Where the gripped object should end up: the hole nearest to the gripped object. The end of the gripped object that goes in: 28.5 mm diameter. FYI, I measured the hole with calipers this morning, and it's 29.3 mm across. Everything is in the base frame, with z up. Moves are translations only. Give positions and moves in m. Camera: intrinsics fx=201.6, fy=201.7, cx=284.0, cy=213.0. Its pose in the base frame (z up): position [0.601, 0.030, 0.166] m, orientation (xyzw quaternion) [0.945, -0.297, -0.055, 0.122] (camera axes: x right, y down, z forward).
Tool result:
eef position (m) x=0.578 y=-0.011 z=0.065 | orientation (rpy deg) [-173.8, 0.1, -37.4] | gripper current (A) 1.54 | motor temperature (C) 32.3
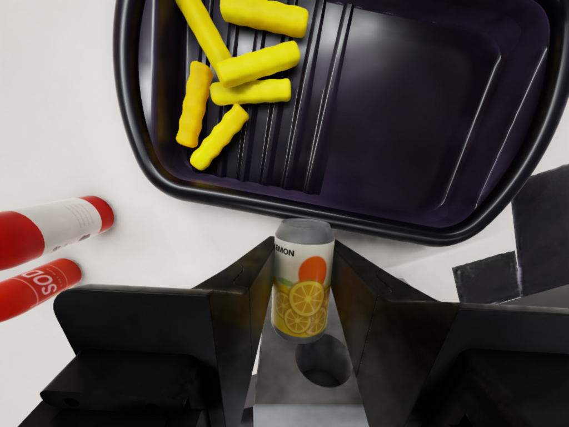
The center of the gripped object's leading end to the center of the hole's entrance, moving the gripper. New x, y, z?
x=0.579 y=-0.033 z=0.068
